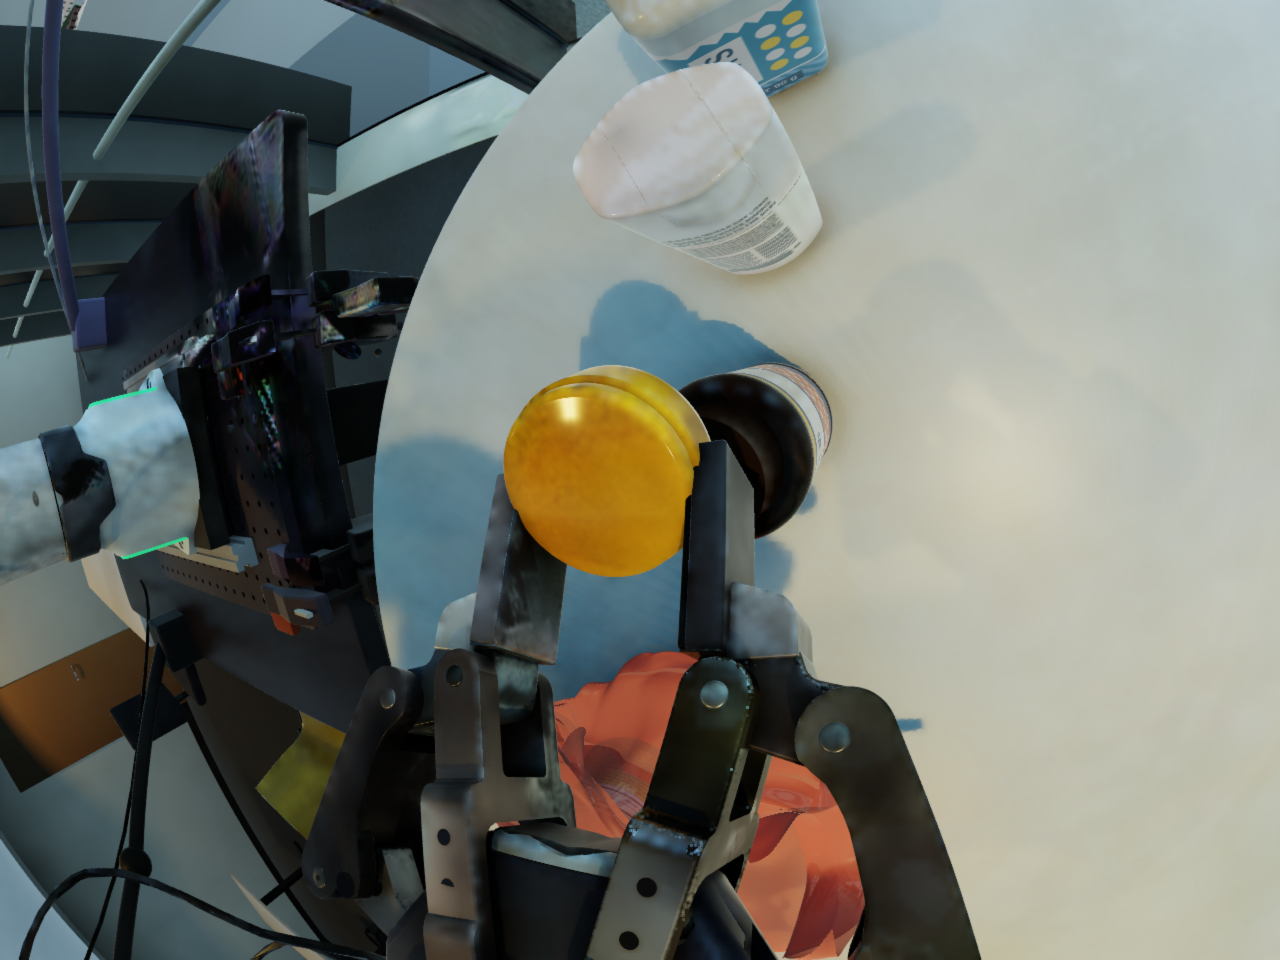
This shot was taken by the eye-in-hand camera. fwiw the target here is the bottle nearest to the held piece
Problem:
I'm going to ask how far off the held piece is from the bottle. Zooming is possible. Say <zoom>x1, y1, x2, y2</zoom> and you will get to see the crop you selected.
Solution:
<zoom>440, 210, 850, 620</zoom>
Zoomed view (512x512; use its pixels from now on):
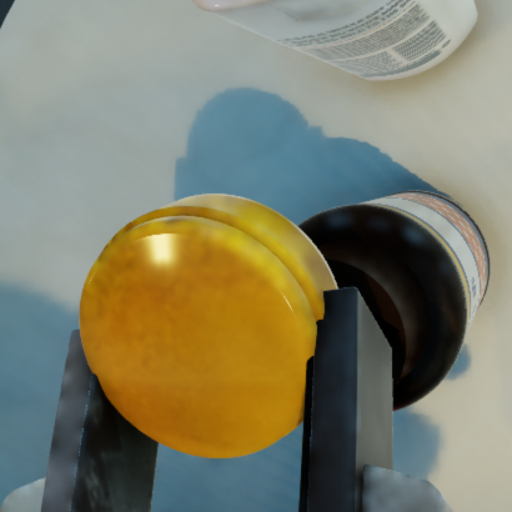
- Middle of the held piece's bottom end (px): (225,312)
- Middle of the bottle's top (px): (322,342)
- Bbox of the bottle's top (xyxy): [244, 258, 406, 422]
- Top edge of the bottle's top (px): (324,257)
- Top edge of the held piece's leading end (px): (215,193)
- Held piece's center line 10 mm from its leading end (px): (200,336)
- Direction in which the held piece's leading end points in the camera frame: [0.35, -0.40, 0.85]
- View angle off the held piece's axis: 32°
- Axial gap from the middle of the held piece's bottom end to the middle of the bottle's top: 18.7 mm
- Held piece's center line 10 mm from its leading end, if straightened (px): (197,325)
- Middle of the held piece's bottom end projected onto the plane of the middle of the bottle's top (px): (267,292)

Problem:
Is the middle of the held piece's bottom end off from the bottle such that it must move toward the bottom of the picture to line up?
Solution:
Yes

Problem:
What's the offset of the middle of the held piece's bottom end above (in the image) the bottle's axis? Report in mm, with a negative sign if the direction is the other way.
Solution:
8.7

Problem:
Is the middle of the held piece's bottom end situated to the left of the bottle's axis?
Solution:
Yes

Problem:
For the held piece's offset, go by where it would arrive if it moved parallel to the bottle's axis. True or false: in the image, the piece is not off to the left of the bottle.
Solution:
False

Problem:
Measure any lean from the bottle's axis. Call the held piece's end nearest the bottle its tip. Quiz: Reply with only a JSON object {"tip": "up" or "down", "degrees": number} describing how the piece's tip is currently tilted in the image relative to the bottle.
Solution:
{"tip": "up", "degrees": 10}

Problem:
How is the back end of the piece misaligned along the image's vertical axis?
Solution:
Tilted down

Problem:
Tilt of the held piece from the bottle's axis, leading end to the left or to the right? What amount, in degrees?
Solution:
2° left

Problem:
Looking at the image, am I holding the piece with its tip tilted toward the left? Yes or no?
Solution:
Yes
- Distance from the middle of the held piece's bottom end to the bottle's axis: 14.2 mm
